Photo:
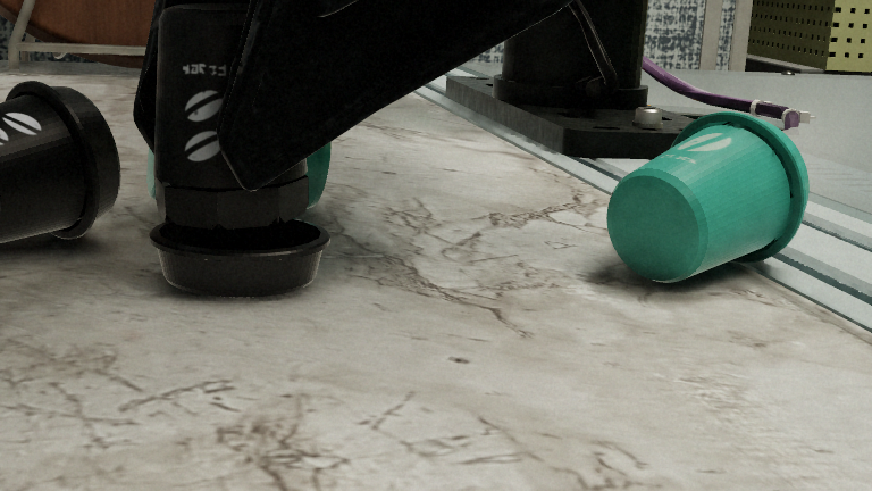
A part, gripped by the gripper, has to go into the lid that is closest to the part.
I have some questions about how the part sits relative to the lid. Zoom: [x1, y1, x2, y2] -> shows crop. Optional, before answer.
[100, 0, 520, 420]
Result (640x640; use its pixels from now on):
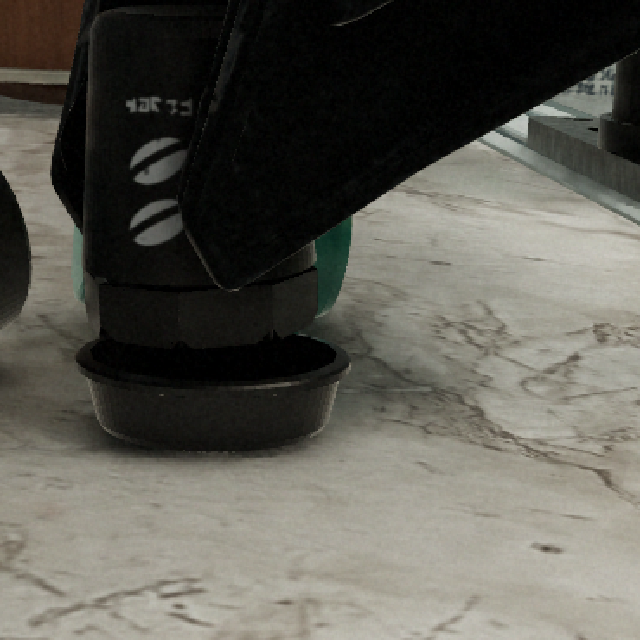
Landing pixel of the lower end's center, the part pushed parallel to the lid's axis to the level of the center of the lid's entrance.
[201, 348]
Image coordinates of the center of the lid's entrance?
[214, 352]
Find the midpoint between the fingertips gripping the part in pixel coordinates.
[104, 173]
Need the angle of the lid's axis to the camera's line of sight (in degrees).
76.8
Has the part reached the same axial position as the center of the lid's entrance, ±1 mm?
no
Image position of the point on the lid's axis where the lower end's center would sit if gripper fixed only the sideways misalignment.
[215, 324]
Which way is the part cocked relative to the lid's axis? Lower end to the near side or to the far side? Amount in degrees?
1.8° to the far side
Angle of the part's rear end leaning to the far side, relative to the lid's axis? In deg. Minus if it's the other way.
-1.8
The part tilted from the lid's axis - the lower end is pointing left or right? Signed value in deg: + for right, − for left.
2.5
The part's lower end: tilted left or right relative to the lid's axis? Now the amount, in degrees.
2.5° right
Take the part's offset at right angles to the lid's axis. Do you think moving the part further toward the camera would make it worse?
No
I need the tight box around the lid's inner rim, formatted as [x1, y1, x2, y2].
[90, 326, 335, 381]
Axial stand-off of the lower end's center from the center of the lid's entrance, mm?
3.9 mm
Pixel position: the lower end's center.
[201, 320]
